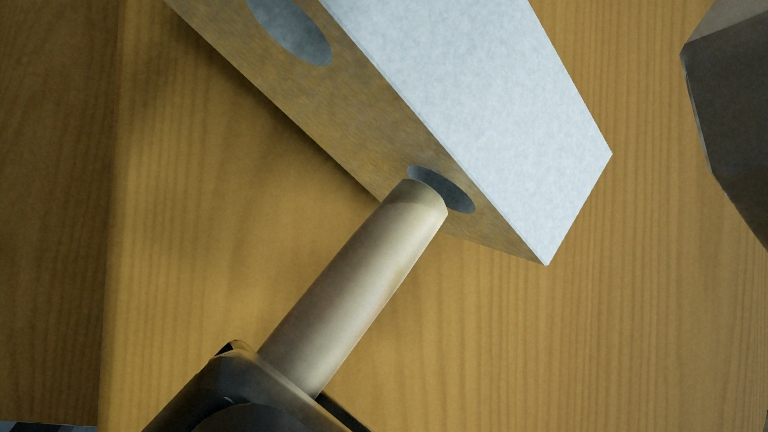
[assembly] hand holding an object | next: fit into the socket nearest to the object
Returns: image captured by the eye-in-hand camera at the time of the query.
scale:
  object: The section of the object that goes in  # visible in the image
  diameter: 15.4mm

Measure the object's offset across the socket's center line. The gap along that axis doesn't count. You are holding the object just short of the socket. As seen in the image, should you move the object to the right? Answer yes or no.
Yes
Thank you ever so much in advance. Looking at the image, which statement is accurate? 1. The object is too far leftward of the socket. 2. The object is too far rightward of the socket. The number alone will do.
1
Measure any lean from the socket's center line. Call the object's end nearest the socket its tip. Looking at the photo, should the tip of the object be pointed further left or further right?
It should be pointed further left.
